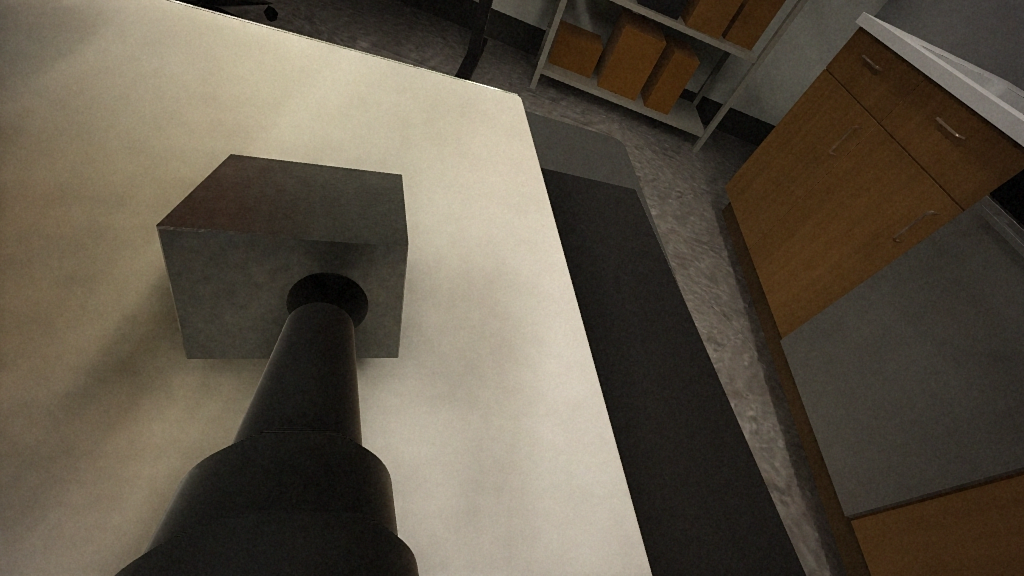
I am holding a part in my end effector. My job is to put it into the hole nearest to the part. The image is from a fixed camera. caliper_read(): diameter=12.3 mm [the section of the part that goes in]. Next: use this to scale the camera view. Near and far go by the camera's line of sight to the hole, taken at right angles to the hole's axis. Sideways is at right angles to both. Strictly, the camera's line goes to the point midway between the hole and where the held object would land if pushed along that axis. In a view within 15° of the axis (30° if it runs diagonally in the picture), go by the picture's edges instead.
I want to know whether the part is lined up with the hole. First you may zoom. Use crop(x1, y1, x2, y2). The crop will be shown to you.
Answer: crop(110, 180, 460, 530)
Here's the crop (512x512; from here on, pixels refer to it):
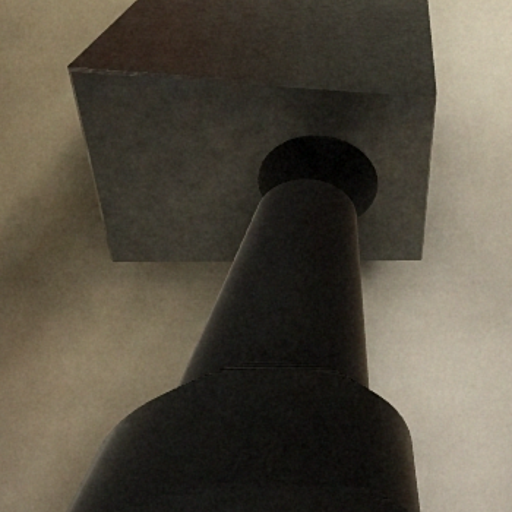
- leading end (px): (307, 217)
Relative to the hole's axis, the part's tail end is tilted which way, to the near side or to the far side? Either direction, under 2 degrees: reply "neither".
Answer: neither
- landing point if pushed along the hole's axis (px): (317, 171)
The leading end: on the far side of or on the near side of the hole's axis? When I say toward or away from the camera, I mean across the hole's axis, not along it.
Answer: near side
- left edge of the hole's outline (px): (258, 174)
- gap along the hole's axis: 9 mm
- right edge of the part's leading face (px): (356, 223)
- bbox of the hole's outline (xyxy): [257, 135, 378, 227]
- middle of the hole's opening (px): (319, 183)
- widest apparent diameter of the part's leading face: 102 px
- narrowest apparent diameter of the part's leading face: 75 px
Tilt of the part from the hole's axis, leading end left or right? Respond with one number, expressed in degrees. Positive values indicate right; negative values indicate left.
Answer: -1
